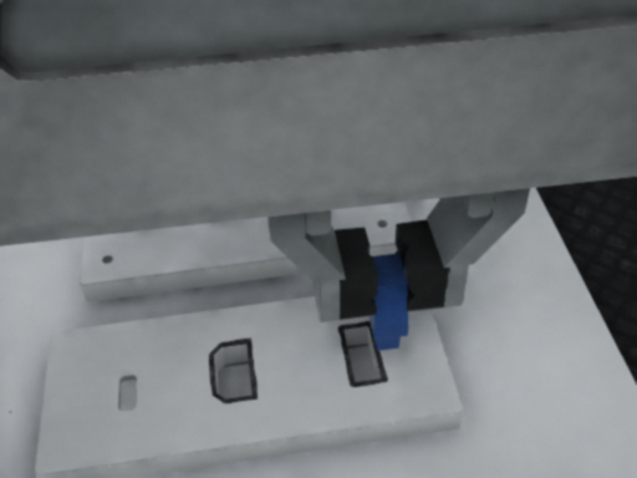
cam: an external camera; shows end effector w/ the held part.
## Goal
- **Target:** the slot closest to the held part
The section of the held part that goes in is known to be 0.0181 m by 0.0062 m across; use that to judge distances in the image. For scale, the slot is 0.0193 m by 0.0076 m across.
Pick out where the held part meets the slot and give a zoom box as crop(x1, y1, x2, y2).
crop(250, 210, 460, 420)
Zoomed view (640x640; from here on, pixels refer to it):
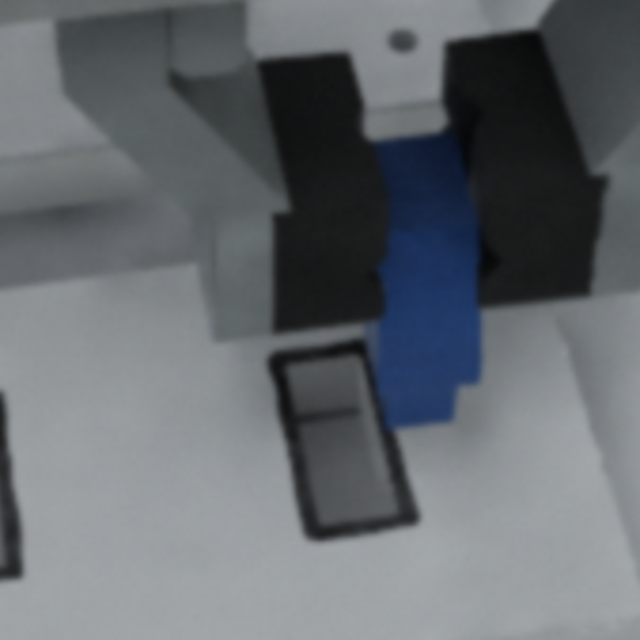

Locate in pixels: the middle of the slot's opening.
(340, 436)

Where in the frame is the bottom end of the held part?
(400, 340)

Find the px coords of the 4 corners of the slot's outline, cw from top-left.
(283, 361), (361, 351), (400, 515), (318, 527)

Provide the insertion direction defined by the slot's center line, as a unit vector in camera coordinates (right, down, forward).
[0.04, 0.71, 0.70]

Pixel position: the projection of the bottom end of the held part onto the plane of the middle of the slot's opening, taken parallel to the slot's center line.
(398, 400)

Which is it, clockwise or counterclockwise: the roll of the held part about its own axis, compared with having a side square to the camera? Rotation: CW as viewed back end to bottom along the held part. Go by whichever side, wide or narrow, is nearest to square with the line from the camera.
Counterclockwise

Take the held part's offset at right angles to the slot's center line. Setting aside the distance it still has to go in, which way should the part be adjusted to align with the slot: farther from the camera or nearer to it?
Nearer

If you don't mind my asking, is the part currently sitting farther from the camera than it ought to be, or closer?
farther

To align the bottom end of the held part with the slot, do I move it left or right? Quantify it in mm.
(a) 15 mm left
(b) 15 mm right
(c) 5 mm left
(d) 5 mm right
c

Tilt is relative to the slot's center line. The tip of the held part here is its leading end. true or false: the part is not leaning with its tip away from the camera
false

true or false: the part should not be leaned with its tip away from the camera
true
